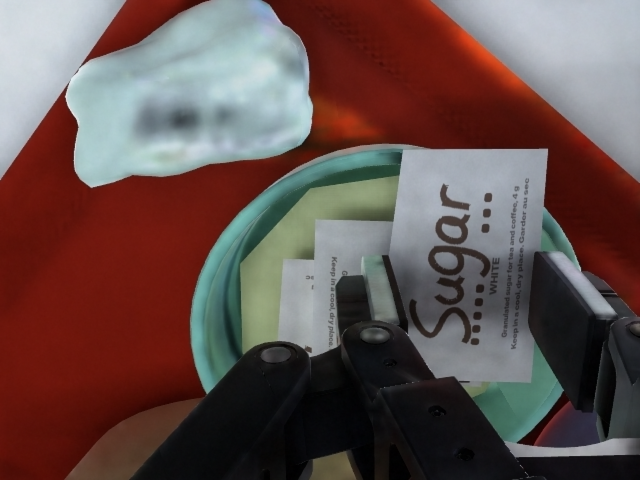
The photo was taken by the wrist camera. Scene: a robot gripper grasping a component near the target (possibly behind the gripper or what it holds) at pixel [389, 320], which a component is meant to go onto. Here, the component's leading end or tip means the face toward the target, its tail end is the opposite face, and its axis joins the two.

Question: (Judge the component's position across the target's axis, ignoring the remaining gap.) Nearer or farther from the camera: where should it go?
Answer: farther
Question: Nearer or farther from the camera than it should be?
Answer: nearer
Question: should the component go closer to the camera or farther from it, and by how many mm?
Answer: farther from the camera, 15.5 mm
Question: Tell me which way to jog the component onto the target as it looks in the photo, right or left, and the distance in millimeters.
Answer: Left, 21.7 millimeters
